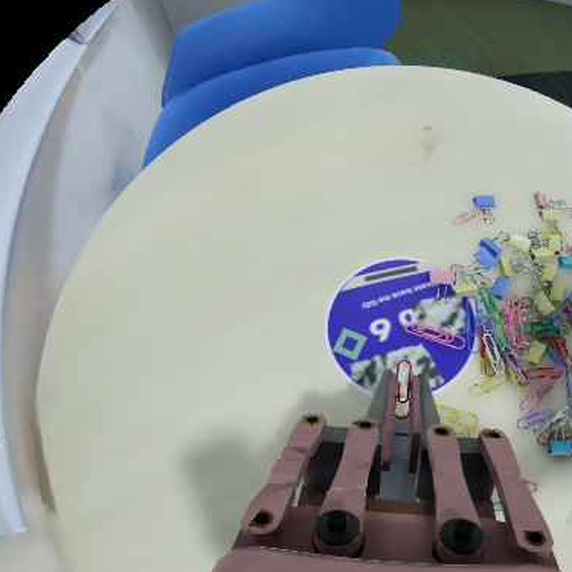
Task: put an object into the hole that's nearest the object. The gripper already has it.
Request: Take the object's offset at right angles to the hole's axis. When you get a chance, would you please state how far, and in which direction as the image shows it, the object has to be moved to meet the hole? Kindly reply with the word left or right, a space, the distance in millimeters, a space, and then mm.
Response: right 2.7 mm
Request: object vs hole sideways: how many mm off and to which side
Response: 2.7 mm, left
